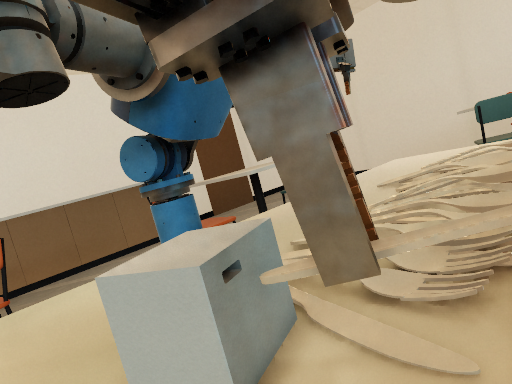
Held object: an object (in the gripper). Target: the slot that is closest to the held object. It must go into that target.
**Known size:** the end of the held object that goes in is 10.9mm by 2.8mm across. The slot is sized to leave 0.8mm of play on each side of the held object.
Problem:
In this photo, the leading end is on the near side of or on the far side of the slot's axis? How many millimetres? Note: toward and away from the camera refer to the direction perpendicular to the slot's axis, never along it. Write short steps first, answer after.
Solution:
Leading end at (261,279), slot at (232,271)
Gap along the axis ≈ 11.4 mm
Pushed straight in, it lands at (232,281)
Its miss has a component of 0.8 px to the near side
Scale that way ≈ 1.58 px/mm
Offset = 0.8 / 1.58 = 0.5 mm
Final answer: near side, 0.5 mm

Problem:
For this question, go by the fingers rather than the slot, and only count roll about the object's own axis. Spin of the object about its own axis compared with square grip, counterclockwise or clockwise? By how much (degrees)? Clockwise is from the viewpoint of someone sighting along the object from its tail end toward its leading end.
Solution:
0°

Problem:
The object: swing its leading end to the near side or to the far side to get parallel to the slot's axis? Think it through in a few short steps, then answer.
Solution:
If it were straight, the object would be seen about 61° from end-on
It's seen about 66° from end-on
Its tail end leans 66 - 61 = 5° to the far side, so its leading end points to the near side
Final answer: far side

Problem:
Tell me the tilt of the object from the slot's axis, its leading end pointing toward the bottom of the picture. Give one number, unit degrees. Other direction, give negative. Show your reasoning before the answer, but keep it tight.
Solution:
Leading end at (261,279)
50 mm back along its center line: (418,238)
If it were straight, that would be at (425,265)
The difference has a component of 27.9 px toward the top of the picture
At about 3.76 px/mm, that's 27.9 / 3.76 = 7.4 mm
Its tail end leans asin(7.4 / 50) = 9° that way, so its leading end points toward the bottom of the picture
Final answer: 9
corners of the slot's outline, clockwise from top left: (221,272), (239,258), (242,269), (224,284)
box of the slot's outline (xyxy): [221, 258, 242, 284]
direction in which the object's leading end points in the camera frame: [-0.88, 0.32, 0.36]
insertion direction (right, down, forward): [-0.87, 0.19, 0.46]
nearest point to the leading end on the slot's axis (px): (260,268)
